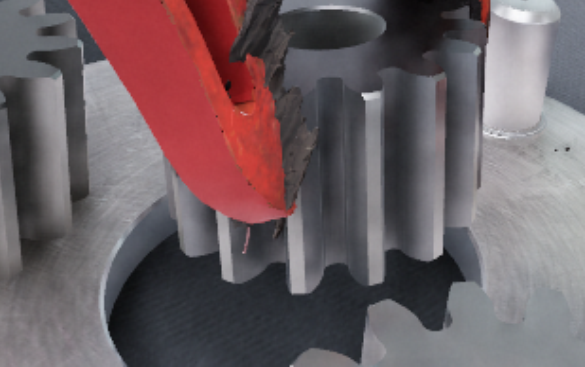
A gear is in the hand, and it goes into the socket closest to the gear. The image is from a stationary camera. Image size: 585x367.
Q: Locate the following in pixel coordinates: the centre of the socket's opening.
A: (304, 262)
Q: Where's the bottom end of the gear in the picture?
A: (331, 191)
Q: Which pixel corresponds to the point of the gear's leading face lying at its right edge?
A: (479, 182)
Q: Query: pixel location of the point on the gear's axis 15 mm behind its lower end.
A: (328, 96)
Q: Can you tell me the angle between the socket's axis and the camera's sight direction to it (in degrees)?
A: 48
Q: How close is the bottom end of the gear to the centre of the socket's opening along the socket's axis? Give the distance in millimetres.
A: 9 mm
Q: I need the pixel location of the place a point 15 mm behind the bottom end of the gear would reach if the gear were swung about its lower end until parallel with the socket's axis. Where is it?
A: (339, 100)
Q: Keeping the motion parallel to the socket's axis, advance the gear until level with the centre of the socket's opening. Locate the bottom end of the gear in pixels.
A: (327, 241)
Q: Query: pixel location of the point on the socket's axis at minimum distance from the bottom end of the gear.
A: (308, 210)
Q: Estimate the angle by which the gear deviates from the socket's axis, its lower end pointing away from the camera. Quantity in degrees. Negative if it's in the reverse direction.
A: -4
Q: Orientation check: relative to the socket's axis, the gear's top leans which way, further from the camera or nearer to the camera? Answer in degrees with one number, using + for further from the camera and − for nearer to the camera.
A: 4
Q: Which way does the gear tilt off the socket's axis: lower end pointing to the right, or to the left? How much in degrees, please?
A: 6° right
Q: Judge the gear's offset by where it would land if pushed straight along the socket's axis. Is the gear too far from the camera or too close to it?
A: Too far from the camera, by 4 mm.
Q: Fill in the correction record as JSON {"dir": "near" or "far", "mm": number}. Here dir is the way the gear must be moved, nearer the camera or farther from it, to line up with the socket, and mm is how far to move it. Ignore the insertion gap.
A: {"dir": "near", "mm": 4}
